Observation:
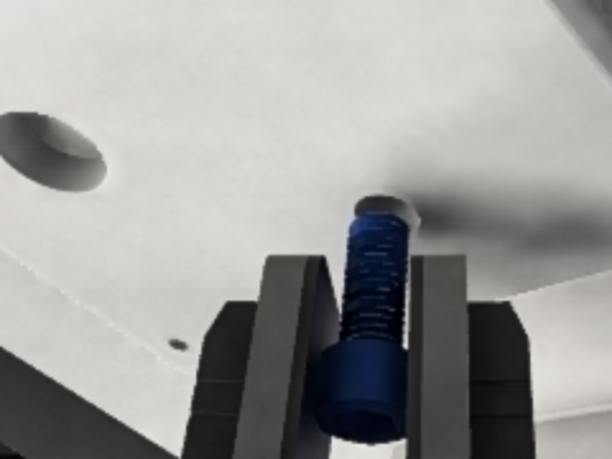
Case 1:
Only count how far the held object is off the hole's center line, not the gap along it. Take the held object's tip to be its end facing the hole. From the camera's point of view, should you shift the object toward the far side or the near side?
The far side

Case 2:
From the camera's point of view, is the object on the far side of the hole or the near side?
The near side

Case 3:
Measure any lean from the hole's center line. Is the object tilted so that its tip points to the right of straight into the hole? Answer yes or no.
no
